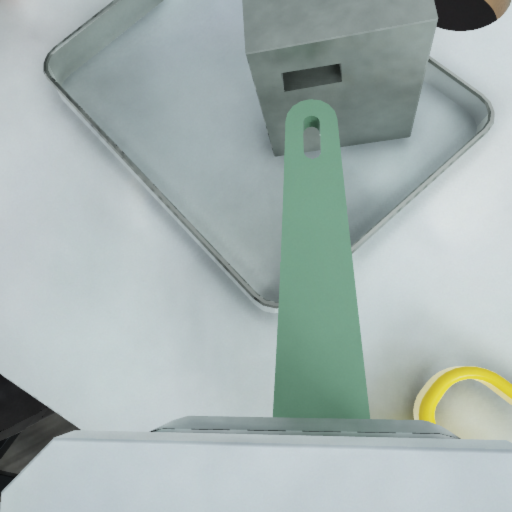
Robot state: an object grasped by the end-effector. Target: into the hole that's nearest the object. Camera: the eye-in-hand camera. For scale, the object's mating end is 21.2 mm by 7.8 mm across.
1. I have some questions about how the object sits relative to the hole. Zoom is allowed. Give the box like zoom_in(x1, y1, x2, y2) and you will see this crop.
zoom_in(190, 40, 430, 280)
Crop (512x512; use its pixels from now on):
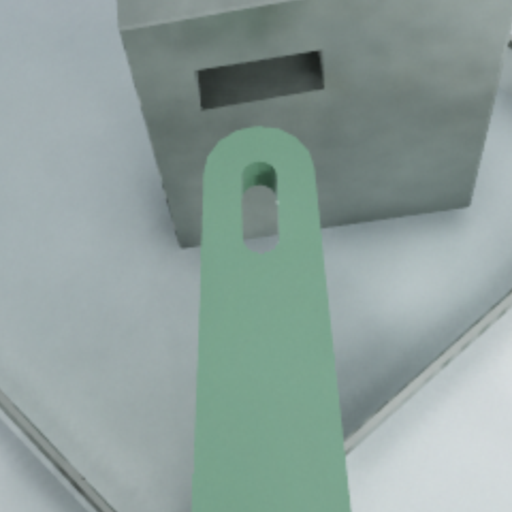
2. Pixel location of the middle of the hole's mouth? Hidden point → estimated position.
(260, 80)
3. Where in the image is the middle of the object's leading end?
(257, 139)
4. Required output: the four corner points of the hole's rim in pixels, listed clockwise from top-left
(193, 71), (323, 48), (324, 90), (201, 110)
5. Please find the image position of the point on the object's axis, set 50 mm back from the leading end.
(265, 371)
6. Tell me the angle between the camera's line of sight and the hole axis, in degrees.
51°
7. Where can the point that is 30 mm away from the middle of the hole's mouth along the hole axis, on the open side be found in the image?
(274, 207)
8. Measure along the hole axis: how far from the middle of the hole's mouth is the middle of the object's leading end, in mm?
15.1 mm
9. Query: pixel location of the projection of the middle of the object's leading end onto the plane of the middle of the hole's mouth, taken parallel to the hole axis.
(250, 76)
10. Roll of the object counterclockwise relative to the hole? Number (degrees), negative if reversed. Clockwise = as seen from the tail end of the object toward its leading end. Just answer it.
-4
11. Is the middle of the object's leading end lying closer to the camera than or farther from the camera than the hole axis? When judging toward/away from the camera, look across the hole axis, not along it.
closer
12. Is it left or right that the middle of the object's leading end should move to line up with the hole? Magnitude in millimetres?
right, 1.9 mm
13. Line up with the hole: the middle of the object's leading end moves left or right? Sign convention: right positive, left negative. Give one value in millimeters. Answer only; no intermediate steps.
1.9
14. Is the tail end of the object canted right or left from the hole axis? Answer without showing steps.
left
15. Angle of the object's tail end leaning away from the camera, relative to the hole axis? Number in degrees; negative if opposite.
-1
